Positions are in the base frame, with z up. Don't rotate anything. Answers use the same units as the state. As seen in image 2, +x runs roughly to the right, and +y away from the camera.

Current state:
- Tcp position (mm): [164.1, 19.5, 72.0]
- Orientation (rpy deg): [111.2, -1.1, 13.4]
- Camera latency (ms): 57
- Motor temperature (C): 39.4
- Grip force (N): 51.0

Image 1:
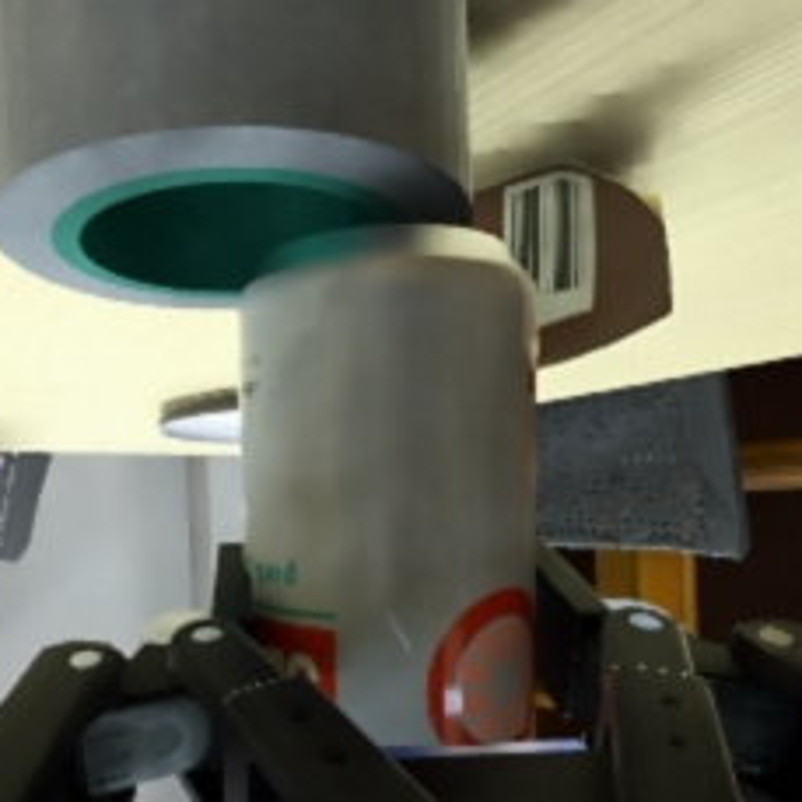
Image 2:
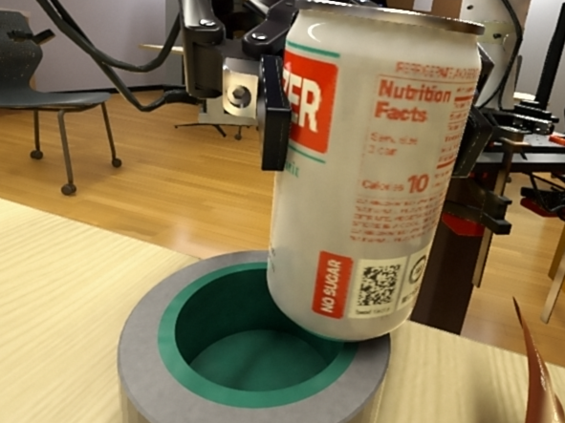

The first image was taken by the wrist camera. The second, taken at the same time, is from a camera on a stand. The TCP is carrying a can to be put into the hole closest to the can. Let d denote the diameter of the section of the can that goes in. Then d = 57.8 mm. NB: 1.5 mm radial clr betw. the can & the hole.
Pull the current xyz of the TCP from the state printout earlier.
[164.1, 19.5, 72.0]
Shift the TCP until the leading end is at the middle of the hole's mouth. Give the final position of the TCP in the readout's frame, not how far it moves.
[137.2, 7.3, 67.7]
